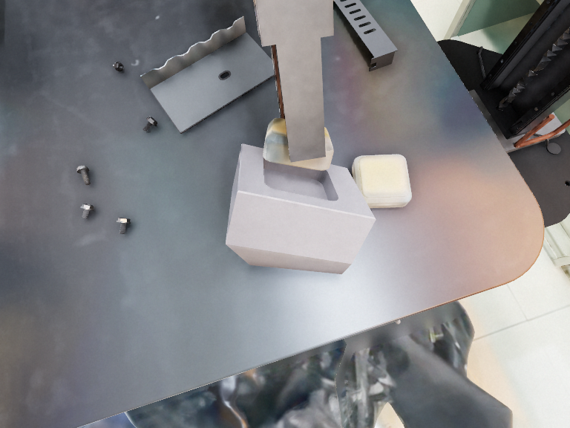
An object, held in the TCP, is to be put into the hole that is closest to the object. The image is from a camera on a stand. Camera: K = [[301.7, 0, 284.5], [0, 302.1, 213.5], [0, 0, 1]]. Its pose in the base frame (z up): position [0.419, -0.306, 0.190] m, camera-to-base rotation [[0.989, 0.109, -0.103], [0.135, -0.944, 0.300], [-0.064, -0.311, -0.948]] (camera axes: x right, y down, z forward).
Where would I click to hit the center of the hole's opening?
(299, 176)

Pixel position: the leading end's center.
(295, 154)

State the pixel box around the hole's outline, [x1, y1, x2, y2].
[262, 153, 341, 202]

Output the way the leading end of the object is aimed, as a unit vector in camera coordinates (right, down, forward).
[-0.17, 0.82, 0.54]

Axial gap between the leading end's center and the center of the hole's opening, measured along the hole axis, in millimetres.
3.0 mm

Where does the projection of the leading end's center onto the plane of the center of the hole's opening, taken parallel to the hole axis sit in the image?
(294, 159)

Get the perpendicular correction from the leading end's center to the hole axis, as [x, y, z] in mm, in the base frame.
[4.7, -15.1, 11.6]

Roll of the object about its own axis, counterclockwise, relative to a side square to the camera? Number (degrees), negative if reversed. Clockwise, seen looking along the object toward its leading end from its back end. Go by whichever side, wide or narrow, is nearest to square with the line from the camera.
5

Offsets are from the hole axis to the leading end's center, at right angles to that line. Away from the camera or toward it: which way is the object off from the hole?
away

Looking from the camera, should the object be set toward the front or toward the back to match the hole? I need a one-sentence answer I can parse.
It should be set toward the front.

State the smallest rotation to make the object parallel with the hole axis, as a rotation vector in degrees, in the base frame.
[-1, 4, -4]

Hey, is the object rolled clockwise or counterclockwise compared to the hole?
Clockwise

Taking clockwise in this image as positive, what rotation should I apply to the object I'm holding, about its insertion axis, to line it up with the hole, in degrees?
-6°
